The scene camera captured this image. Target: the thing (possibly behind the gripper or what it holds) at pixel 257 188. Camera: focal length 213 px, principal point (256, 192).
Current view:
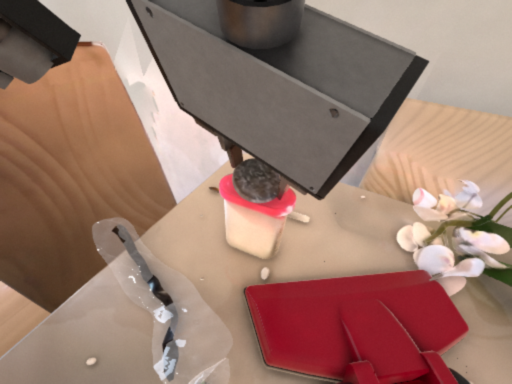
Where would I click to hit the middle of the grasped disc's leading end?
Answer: (258, 181)
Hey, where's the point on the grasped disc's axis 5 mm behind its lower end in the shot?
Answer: (258, 179)
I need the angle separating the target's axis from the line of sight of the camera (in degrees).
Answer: 50
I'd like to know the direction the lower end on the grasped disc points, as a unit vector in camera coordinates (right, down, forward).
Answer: [-0.20, 0.58, 0.79]
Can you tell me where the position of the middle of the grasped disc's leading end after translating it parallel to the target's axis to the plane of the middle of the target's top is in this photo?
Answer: (257, 188)
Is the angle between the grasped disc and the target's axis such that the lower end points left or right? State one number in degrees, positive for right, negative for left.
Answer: -9
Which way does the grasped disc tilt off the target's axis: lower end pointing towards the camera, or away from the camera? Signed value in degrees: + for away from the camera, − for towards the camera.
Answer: 12
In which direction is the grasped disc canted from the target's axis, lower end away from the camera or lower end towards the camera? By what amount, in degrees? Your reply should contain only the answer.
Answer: 12° away
